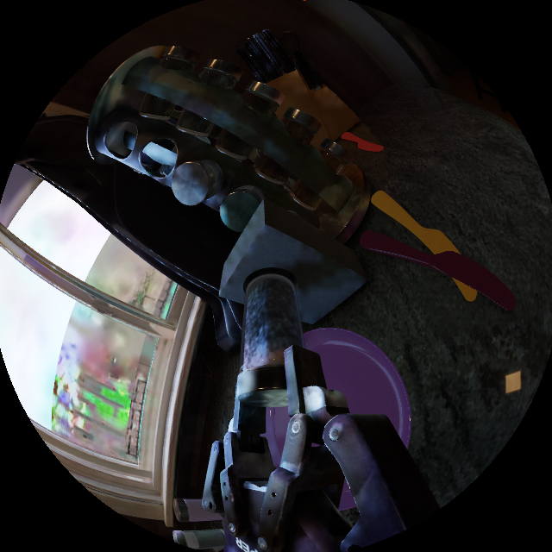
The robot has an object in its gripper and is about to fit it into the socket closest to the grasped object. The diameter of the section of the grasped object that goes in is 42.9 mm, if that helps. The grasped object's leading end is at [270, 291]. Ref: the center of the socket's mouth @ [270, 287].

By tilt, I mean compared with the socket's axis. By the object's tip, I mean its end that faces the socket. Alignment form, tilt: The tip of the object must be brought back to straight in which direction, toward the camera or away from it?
The tip must be brought back 6° toward the camera.
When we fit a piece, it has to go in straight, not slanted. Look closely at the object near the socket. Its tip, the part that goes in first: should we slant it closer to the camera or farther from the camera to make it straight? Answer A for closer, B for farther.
A
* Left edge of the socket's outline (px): [243, 289]
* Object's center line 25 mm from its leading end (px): [271, 313]
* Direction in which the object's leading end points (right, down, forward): [-0.05, -0.63, 0.77]
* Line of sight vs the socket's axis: 49°
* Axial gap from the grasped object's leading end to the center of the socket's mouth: 4.3 mm
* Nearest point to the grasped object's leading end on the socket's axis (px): [271, 291]
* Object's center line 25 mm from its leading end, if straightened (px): [272, 315]
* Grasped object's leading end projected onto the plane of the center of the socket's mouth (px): [270, 287]
